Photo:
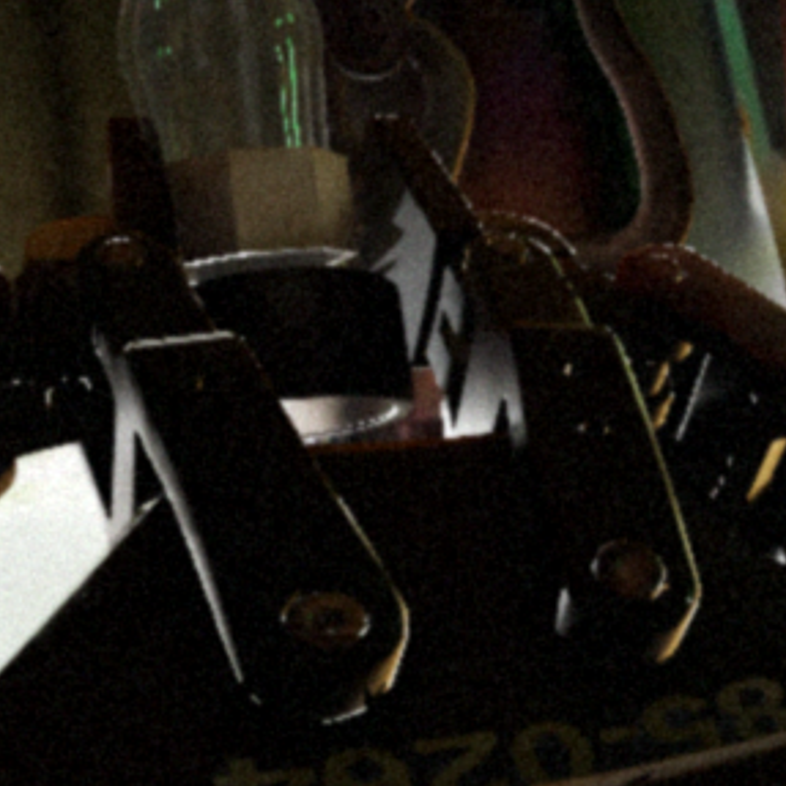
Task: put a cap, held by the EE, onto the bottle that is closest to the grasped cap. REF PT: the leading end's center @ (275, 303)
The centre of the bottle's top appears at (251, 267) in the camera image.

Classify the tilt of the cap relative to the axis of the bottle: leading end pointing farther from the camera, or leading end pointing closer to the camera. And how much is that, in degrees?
farther, 11 degrees
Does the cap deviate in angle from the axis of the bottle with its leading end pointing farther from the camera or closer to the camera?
farther
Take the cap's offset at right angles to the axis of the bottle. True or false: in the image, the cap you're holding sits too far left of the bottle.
False
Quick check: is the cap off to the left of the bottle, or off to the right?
It's off to the right.
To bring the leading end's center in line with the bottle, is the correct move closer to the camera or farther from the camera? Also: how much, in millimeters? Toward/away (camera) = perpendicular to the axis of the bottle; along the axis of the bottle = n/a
Unclear from this view: probably between 3 mm closer and 11 mm farther. A closer look or another angle would help.
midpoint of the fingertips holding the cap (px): (252, 178)
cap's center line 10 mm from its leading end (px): (281, 373)
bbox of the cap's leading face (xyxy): [149, 262, 398, 336]
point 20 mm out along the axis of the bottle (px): (267, 409)
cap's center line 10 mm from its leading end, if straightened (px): (282, 374)
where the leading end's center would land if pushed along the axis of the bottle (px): (270, 264)
